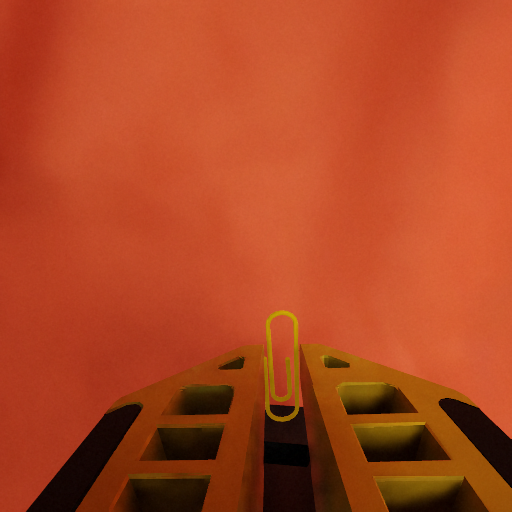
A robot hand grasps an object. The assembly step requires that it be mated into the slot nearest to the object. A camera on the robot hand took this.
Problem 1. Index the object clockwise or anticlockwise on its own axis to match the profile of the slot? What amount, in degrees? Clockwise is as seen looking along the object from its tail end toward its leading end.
9 degrees clockwise
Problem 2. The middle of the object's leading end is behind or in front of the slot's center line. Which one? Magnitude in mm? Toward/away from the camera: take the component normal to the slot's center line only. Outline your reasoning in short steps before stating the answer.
Leading end at [282, 420], slot at [284, 453]
Gap along the axis ≈ 12.3 mm
Pushed straight in, it lands at [284, 447]
Its miss has a component of 6.6 px away from the viewer
Scale that way ≈ 3.41 px/mm
Offset = 6.6 / 3.41 = 1.9 mm
Answer: 1.9 mm behind
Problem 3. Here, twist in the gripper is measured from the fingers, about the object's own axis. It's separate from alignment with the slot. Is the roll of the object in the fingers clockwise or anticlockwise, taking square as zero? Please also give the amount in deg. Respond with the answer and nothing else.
2 degrees anticlockwise
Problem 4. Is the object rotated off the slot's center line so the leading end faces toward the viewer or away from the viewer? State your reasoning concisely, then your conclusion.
If it were straight, the object would be seen about 34° from end-on
It's seen about 42° from end-on
Its tail end leans 42 - 34 = 8° away from the viewer, so its leading end points toward the viewer
Answer: toward
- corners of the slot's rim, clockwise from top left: [261, 440], [310, 445], [310, 467], [258, 462]
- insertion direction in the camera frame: [0.07, 0.84, 0.53]
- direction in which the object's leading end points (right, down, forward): [0.07, 0.91, 0.41]
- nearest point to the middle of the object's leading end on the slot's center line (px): [283, 427]
